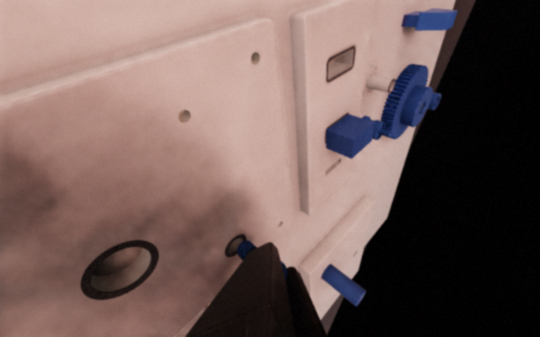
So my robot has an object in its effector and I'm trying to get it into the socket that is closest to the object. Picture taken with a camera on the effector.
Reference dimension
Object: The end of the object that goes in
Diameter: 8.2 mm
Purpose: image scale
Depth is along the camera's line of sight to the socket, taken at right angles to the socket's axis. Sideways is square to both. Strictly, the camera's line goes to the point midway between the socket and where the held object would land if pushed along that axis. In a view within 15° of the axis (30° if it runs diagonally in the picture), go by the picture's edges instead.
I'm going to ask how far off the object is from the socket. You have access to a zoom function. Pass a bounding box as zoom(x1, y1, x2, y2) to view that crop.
zoom(190, 190, 290, 290)
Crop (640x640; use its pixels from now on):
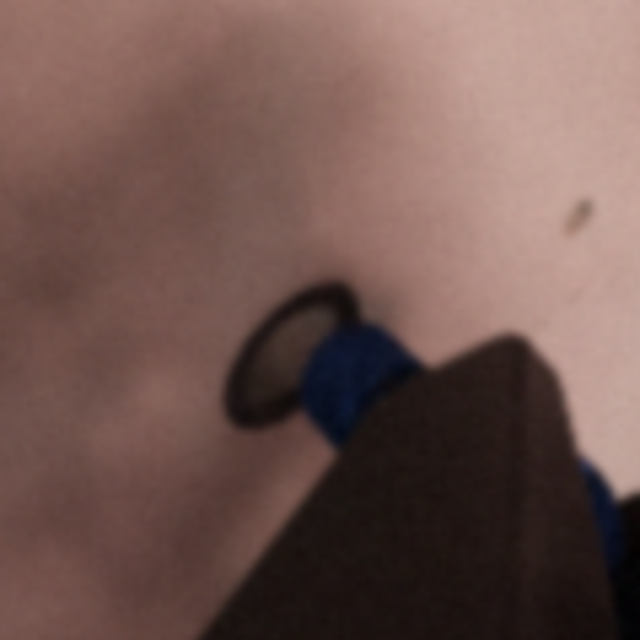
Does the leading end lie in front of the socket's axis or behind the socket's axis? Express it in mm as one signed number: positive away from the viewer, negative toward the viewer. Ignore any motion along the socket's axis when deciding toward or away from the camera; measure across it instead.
0
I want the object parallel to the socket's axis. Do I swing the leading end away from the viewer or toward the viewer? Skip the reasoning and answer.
toward
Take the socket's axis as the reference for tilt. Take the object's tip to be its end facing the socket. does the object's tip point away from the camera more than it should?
yes
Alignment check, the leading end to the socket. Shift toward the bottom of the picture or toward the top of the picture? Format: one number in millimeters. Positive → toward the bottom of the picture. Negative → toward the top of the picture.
+2
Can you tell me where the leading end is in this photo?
(350, 375)
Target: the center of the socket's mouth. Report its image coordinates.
(294, 357)
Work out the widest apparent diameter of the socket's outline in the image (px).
125
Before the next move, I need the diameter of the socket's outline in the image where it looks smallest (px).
64
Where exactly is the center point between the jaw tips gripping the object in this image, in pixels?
(513, 446)
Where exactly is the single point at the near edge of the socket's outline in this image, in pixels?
(270, 334)
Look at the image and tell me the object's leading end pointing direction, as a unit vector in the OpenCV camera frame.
[-0.46, -0.10, 0.88]
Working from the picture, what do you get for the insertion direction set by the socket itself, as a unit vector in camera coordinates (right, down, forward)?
[-0.69, -0.41, 0.60]
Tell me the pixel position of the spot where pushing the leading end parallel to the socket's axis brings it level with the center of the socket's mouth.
(312, 338)
